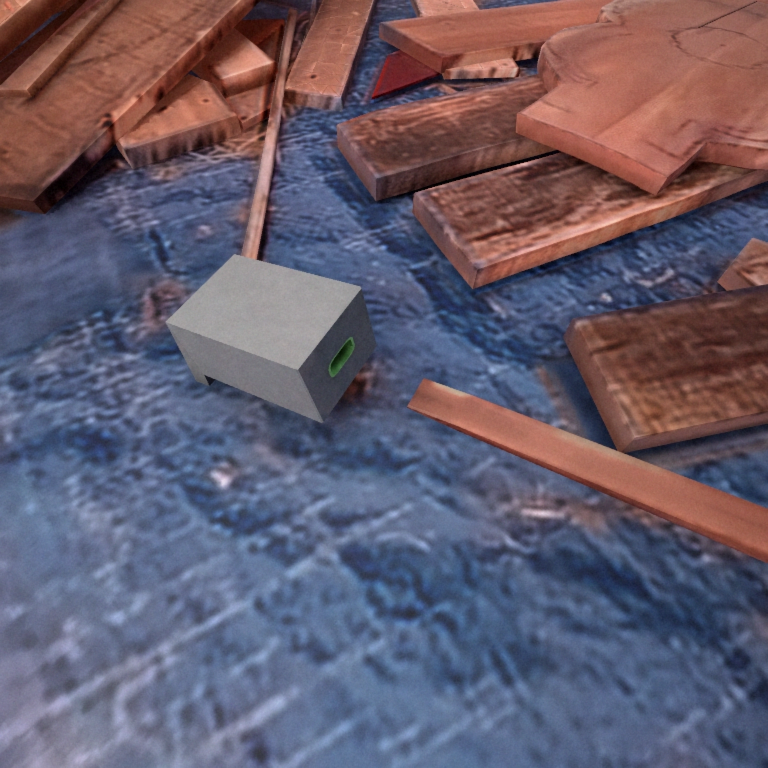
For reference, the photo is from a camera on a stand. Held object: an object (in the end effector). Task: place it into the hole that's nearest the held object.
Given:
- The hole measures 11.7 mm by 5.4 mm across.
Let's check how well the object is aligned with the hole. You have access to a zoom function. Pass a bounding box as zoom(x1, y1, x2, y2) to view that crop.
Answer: zoom(250, 170, 580, 500)
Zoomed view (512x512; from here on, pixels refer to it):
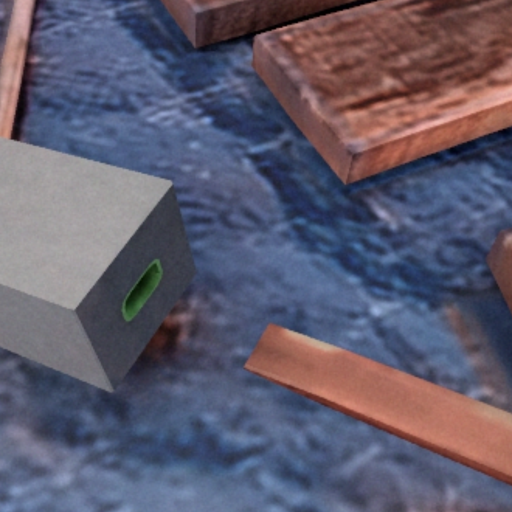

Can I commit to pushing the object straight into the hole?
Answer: Not yet. Swing the object's tail end 4° up in the image and 7° toward the camera, pivoting on its leading end. Move the object 2.8 mm up in the image and 2.2 mm away from the camera. Then push it straight in.

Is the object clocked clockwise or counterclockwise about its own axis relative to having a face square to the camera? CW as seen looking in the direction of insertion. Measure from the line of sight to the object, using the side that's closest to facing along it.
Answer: Clockwise
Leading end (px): [256, 345]
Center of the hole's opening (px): [142, 290]
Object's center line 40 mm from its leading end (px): [484, 440]
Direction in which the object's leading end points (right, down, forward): [-0.88, -0.37, 0.29]
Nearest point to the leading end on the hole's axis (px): [266, 331]
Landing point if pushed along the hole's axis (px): [132, 302]
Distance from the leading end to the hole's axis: 3.5 mm
